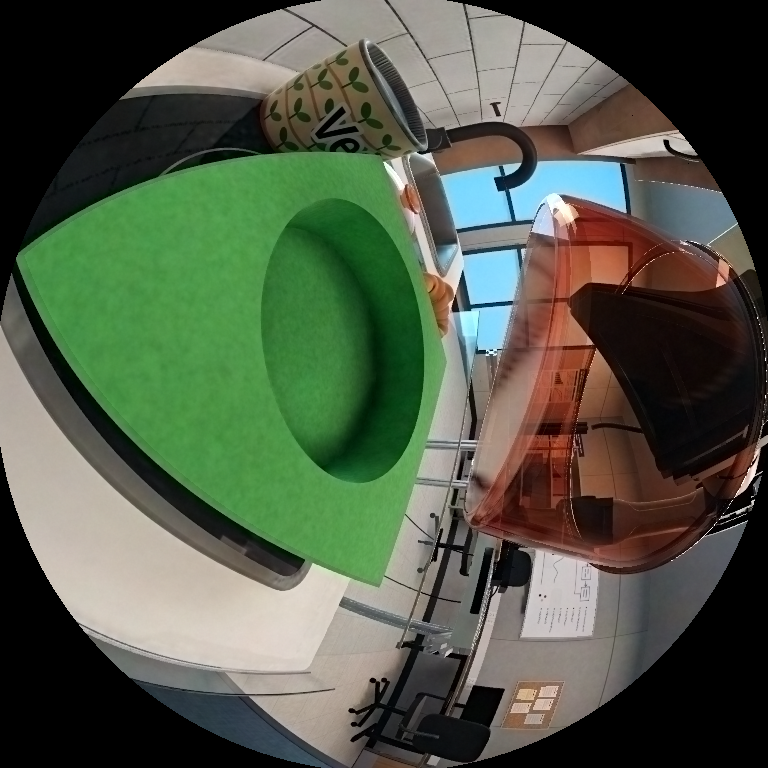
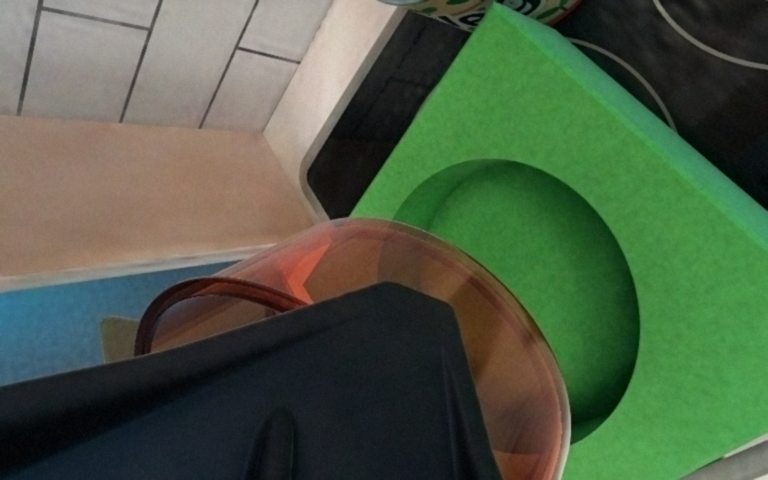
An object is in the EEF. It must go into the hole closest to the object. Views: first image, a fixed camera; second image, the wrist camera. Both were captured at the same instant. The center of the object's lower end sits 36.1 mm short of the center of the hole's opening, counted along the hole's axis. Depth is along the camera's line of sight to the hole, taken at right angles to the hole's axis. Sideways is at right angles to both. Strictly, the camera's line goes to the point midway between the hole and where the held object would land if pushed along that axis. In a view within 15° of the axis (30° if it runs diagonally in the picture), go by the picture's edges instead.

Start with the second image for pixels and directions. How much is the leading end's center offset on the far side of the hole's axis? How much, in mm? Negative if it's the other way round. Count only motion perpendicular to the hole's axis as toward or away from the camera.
4.4
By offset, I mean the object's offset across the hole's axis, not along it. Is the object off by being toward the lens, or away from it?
Away from the lens, 4.4 mm.
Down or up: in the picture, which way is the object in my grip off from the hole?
down
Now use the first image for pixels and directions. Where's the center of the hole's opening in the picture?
(378, 336)
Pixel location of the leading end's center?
(508, 358)
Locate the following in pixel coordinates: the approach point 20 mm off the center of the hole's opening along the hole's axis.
(445, 328)
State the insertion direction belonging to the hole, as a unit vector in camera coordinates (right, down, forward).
[-0.89, 0.03, 0.46]
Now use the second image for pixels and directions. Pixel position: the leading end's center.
(399, 371)
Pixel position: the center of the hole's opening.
(483, 306)
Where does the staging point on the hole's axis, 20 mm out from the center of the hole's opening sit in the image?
(441, 321)
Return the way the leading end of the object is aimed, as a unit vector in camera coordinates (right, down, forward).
[0.53, -0.38, 0.76]
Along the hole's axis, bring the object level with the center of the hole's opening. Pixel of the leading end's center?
(482, 337)
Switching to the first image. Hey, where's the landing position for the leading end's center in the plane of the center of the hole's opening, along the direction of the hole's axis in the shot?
(377, 366)
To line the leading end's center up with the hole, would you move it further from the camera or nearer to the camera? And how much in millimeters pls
Further, 2.2 mm
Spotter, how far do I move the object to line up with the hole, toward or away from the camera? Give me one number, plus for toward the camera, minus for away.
-2.2 mm
